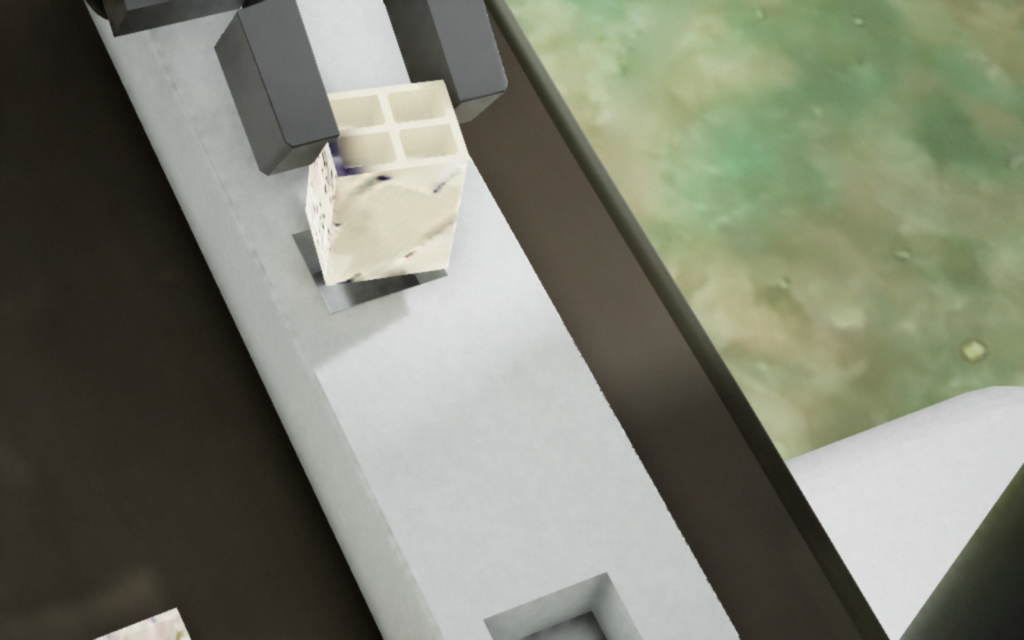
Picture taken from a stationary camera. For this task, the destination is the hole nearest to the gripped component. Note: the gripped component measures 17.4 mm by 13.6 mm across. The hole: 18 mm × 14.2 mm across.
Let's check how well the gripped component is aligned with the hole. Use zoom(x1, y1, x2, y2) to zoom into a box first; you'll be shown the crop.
zoom(180, 70, 520, 410)
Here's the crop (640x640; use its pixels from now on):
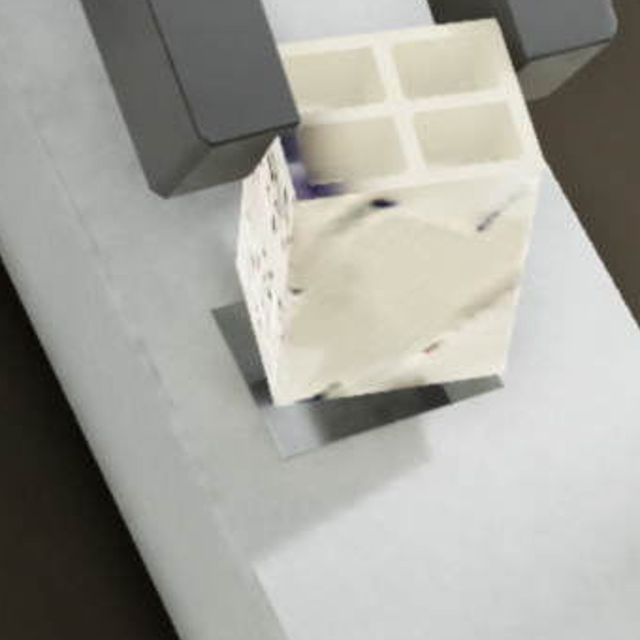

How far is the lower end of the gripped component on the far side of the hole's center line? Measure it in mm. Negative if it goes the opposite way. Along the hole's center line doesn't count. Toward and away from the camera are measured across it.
-1.4

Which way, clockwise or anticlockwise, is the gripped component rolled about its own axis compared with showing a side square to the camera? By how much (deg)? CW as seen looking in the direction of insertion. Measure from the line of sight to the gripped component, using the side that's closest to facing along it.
anticlockwise, 20°

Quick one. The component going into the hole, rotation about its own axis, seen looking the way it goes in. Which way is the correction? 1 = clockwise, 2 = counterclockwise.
2

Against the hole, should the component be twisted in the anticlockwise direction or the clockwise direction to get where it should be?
anticlockwise

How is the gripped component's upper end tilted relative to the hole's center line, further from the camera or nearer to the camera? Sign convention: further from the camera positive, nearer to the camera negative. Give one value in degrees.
1

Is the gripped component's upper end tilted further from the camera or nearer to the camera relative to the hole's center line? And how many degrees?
further, 1°

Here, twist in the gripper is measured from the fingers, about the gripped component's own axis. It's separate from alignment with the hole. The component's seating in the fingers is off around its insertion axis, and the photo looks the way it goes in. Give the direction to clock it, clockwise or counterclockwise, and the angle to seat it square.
counterclockwise, 9°

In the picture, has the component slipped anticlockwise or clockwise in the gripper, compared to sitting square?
clockwise

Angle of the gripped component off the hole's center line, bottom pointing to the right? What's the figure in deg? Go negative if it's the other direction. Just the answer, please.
0

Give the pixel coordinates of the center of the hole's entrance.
(357, 348)

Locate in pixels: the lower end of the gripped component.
(370, 315)

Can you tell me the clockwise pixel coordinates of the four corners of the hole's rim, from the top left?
(209, 310), (427, 243), (504, 387), (283, 458)

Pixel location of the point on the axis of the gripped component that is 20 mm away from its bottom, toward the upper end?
(393, 144)

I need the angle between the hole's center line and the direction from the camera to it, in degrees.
35°

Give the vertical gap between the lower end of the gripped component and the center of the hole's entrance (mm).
6.4 mm

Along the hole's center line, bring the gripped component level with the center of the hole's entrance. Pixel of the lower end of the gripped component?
(363, 365)

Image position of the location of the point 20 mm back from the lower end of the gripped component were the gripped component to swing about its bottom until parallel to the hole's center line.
(392, 148)
